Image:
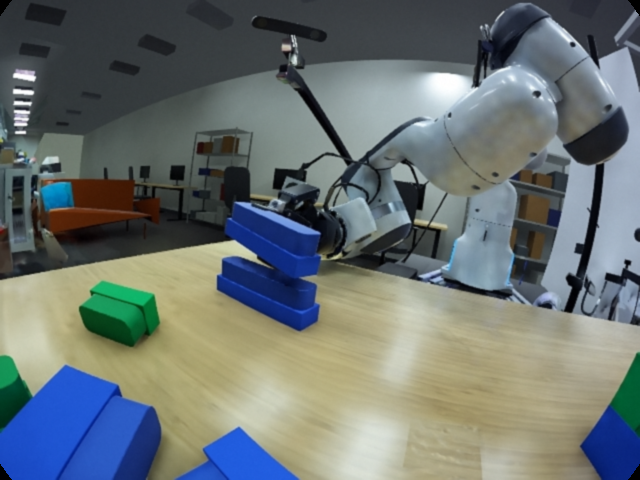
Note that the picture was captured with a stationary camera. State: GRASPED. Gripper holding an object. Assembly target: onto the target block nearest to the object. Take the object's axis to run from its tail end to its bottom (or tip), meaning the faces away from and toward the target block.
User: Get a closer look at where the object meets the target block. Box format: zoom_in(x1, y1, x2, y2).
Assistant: zoom_in(200, 180, 390, 370)
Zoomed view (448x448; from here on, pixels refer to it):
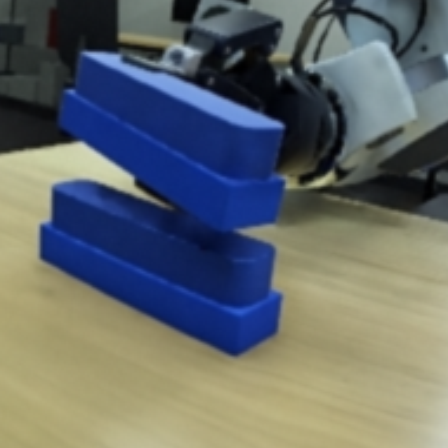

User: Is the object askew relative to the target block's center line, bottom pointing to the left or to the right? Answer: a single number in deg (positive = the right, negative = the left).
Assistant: -6

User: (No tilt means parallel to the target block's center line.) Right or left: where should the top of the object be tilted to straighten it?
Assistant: left

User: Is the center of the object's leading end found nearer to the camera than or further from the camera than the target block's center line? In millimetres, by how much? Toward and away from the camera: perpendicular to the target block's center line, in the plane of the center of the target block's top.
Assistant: Can't tell exactly from this view: probably between 4.0 mm nearer and 11.0 mm further. A closer look or another angle would help.

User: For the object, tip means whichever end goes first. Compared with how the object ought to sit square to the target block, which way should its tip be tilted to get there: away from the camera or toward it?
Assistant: Toward it

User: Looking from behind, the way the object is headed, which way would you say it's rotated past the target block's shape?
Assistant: Clockwise.

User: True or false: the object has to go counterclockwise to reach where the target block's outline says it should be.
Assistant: True.
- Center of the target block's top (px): [152, 214]
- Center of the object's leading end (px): [153, 169]
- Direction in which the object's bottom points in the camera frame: [-0.24, 0.94, 0.23]
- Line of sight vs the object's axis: 72°
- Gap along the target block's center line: 19.2 mm
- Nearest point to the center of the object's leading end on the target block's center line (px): [155, 172]
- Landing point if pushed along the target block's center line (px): [149, 209]
